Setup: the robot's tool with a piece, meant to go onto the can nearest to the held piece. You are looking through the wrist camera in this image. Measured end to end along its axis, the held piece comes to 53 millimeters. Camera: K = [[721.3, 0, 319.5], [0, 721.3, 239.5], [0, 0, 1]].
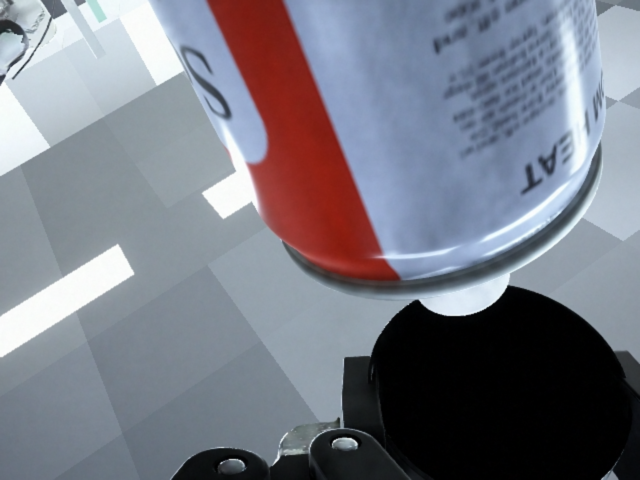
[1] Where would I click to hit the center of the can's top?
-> (462, 282)

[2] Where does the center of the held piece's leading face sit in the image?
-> (496, 381)

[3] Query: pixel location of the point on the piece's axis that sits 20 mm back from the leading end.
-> (484, 429)

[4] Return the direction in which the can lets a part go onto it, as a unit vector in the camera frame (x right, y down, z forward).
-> [-0.33, -0.71, -0.62]

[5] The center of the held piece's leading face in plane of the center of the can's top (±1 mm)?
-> No

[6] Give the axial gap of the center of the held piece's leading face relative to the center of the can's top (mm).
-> 31.4 mm

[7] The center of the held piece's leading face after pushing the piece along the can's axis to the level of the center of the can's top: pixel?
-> (464, 275)

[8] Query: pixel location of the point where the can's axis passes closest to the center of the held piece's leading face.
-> (495, 387)

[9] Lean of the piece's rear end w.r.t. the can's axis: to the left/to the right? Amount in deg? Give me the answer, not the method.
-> Left, 16 degrees

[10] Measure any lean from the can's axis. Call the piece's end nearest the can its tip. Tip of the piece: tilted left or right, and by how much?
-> Right by 16°

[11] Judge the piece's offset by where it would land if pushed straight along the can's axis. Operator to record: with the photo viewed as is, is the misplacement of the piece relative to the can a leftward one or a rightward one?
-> Rightward

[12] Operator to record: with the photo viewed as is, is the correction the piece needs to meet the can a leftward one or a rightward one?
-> Leftward

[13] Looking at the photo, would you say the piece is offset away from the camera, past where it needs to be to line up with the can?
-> Yes

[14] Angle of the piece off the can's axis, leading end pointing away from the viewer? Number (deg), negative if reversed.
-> -7

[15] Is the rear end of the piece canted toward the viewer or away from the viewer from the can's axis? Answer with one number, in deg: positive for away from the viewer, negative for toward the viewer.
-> 7
